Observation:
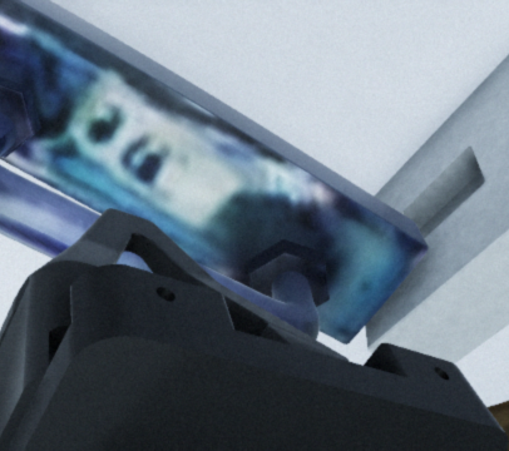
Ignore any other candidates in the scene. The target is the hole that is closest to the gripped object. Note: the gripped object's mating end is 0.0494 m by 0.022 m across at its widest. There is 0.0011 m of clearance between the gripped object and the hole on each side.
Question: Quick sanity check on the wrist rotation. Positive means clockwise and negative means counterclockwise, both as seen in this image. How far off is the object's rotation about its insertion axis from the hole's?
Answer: -13°
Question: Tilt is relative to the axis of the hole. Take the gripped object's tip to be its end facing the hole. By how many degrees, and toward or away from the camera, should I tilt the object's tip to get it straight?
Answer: 5 degrees, away from the camera.
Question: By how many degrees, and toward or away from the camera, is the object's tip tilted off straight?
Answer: 5 degrees, toward the camera.
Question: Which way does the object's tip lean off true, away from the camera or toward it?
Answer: Toward
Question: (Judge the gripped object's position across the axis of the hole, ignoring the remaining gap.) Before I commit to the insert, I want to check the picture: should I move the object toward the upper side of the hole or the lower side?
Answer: Move it toward the upper side in the picture.
